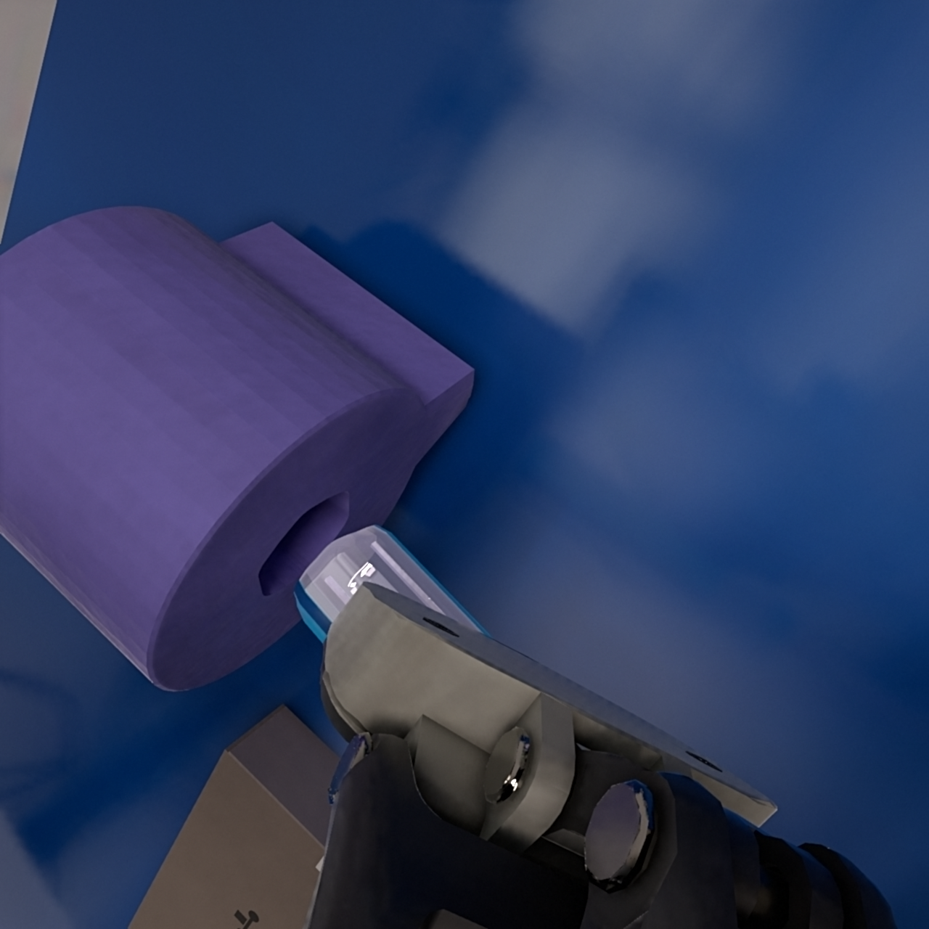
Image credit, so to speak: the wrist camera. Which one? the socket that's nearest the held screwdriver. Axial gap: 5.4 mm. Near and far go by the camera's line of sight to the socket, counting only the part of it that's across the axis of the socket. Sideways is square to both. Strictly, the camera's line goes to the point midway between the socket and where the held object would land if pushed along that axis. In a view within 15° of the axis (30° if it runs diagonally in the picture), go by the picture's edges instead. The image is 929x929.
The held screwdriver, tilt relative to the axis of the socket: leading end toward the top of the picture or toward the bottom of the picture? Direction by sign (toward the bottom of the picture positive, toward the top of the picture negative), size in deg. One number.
-7
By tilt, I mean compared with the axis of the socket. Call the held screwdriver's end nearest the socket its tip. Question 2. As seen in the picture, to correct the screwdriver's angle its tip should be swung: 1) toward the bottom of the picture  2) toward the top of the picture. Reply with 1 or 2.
1
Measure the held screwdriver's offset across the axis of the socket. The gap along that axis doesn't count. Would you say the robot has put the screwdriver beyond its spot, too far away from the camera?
Yes
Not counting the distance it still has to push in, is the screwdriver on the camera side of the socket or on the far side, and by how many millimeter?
On the far side, 2 mm.
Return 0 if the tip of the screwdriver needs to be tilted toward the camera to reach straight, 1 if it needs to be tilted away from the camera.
0
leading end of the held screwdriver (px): (332, 559)
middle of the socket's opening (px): (306, 543)
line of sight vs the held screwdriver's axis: 68°
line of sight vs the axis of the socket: 71°
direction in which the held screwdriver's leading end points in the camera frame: [-0.68, -0.64, 0.35]
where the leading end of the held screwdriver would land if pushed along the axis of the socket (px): (311, 542)
